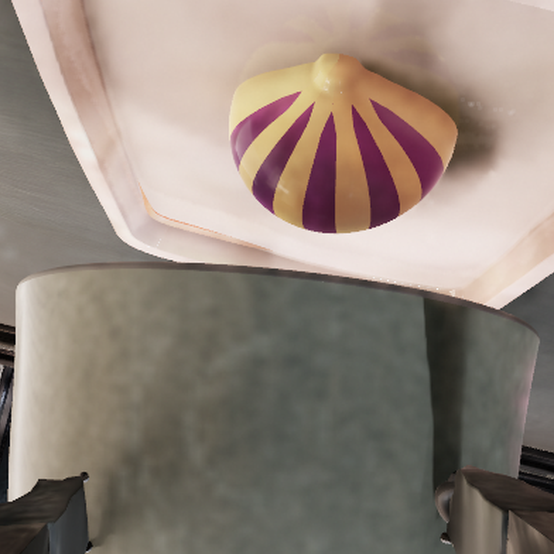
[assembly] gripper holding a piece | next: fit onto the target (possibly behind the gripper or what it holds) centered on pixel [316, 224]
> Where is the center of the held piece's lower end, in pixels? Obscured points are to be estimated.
(271, 319)

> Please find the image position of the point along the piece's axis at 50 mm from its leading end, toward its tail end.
(252, 521)

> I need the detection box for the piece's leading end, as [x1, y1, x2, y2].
[17, 258, 537, 355]

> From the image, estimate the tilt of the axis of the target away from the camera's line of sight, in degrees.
70 deg

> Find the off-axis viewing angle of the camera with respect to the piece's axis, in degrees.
81 deg

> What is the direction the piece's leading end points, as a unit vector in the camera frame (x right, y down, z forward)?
[0.10, -0.99, 0.07]

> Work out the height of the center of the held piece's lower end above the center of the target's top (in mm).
25 mm

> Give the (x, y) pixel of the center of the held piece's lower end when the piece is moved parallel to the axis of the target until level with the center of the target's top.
(294, 224)

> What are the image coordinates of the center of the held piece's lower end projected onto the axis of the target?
(293, 321)

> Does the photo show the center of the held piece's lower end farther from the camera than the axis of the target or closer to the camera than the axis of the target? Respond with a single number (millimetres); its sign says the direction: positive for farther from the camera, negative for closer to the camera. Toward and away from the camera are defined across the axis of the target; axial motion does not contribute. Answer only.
3

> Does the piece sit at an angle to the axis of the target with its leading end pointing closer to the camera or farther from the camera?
closer

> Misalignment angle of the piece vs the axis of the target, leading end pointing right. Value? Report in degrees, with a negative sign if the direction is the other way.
-8

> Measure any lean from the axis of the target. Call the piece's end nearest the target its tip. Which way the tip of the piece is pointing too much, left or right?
It points too much to the left.
